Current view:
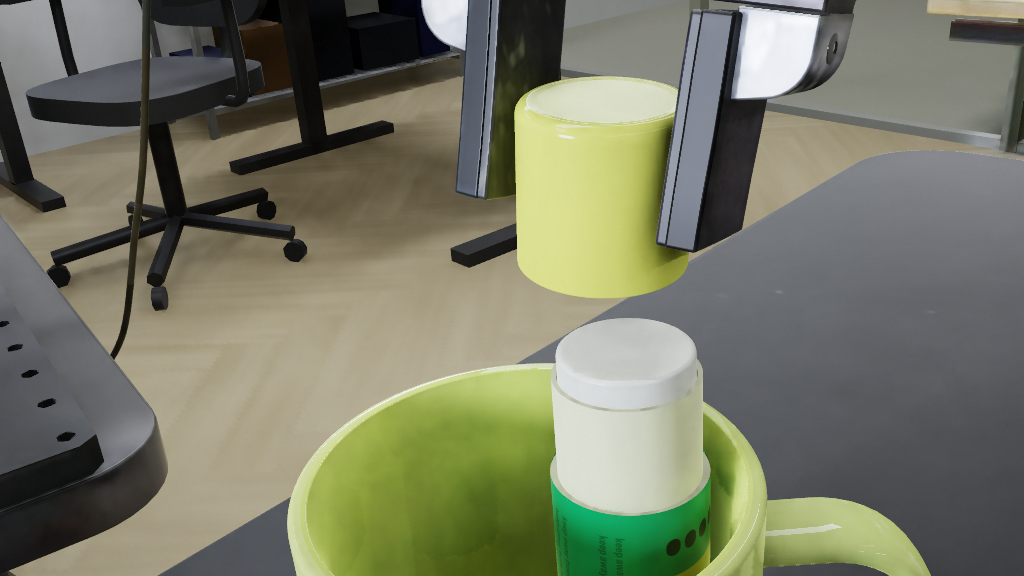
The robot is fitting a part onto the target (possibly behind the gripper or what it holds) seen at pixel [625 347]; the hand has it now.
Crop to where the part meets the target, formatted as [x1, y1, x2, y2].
[260, 0, 750, 490]
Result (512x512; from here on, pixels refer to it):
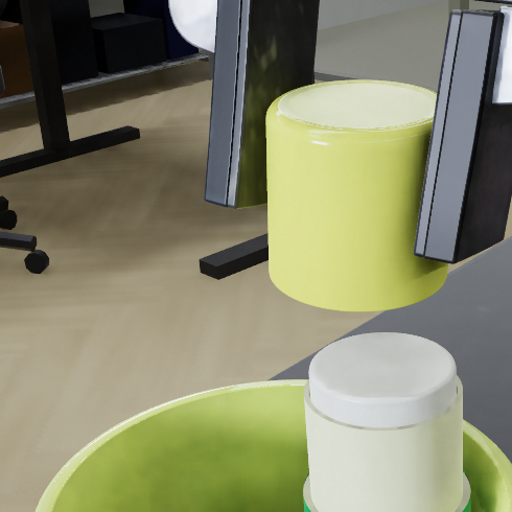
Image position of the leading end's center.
[357, 269]
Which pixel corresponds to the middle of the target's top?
[381, 362]
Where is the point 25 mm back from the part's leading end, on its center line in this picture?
[360, 131]
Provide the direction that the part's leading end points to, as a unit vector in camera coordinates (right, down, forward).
[0.03, 0.88, 0.47]
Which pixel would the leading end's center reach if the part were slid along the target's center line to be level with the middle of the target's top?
[360, 336]
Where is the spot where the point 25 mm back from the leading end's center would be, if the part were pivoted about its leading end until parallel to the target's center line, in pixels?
[352, 128]
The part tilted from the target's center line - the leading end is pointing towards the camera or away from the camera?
Away
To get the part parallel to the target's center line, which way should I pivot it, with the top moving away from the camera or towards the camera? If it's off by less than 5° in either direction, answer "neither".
neither
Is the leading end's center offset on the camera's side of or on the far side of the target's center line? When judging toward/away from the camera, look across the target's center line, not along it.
Far side
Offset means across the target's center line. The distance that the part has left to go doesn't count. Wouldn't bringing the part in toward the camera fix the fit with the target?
Yes
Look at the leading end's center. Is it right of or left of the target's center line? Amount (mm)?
Left, 3.6 mm
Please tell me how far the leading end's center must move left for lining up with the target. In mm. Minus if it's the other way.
-3.6
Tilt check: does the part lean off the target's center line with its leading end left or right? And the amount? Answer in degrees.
Left, 3°
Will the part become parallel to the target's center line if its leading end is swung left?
No
